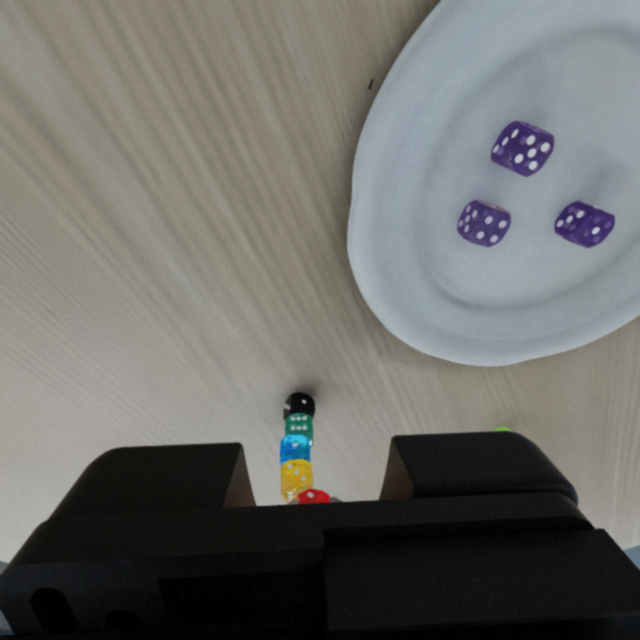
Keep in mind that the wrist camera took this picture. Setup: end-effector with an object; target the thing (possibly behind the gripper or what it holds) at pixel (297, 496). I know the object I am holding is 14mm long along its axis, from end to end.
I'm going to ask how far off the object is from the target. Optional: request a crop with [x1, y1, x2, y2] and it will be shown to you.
[270, 440, 370, 540]
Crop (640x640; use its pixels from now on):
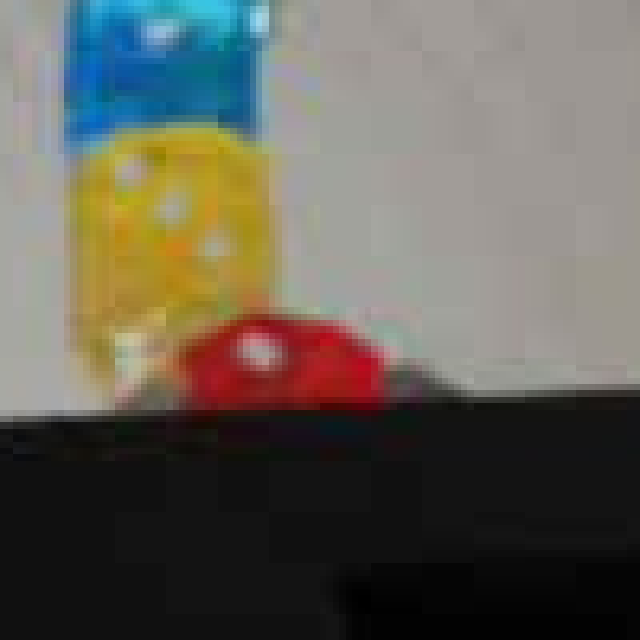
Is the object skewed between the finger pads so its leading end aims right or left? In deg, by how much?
Can't tell exactly from this view: probably between 45.0° left and 12.0° right. I'd look again from closer, or from another side.
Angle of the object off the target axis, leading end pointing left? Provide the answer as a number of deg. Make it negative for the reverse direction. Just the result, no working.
-0.9
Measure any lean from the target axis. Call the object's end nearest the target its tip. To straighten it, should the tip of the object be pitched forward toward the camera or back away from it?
The tip should be pitched forward toward the camera.
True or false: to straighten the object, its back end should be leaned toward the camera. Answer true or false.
false
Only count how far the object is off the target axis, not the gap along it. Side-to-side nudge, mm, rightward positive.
-6.4 mm
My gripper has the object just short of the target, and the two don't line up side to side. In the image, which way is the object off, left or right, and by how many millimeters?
Right, 6.4 mm
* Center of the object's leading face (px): (271, 383)
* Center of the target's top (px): (175, 362)
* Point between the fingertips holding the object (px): (269, 432)
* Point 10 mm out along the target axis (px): (176, 516)
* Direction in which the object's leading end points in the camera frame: [-0.05, -0.38, 0.92]
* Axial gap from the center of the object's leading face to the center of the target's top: 2.0 mm
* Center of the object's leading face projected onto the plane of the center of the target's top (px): (270, 354)
